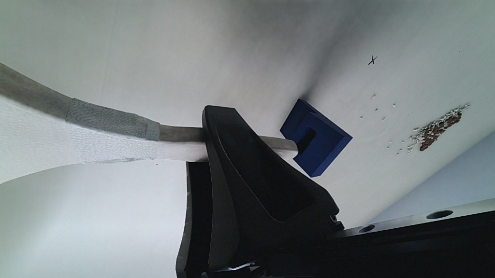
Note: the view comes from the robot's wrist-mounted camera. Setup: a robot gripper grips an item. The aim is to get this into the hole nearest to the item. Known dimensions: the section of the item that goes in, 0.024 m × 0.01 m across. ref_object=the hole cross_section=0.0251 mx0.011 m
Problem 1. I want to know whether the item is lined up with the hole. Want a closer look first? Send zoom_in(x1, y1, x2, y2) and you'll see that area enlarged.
zoom_in(250, 120, 350, 220)
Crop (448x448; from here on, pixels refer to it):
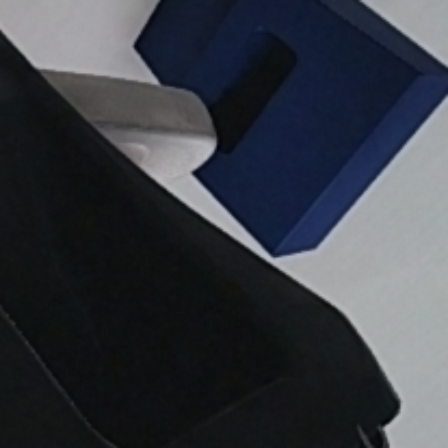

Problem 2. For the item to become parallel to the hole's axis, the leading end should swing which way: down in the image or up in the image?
up

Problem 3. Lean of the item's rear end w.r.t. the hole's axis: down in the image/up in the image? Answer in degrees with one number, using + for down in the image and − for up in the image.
-4.7
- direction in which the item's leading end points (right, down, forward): [0.81, 0.11, 0.58]
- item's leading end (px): [187, 148]
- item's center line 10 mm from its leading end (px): [150, 144]

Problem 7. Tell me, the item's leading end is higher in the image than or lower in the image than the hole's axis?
lower

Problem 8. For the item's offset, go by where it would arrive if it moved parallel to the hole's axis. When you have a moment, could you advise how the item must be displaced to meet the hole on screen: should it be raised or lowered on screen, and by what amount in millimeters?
Raised, 10.7 mm
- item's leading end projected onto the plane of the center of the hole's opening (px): [226, 146]

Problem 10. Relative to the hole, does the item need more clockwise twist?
No.

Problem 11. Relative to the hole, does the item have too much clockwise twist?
Yes.

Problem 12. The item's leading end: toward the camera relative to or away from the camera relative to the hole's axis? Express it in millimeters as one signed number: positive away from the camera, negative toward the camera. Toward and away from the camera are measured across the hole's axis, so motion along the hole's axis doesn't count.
3.7

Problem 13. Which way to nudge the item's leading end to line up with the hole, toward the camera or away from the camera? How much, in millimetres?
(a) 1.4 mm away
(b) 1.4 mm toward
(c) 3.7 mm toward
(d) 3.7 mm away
c
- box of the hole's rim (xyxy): [189, 22, 301, 159]

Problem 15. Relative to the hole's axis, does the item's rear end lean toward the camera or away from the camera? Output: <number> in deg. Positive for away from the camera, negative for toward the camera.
3.3

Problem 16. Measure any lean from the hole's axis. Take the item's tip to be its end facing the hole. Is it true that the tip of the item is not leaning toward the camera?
No
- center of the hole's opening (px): [242, 91]
